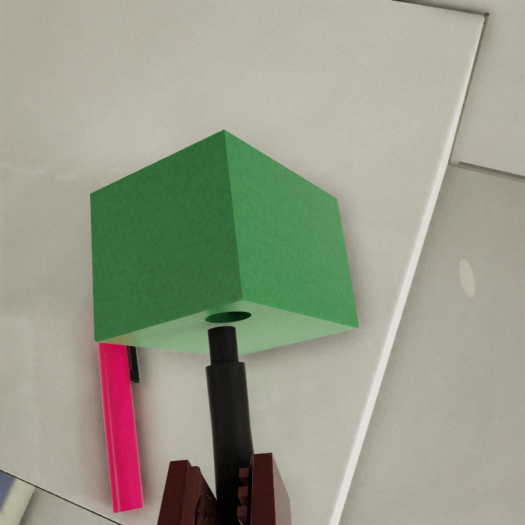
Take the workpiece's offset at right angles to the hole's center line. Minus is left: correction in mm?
1.9 mm
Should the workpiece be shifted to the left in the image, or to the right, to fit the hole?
It should be shifted to the right.
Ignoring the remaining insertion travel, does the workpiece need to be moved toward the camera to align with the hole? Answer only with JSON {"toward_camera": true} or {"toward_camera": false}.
{"toward_camera": true}
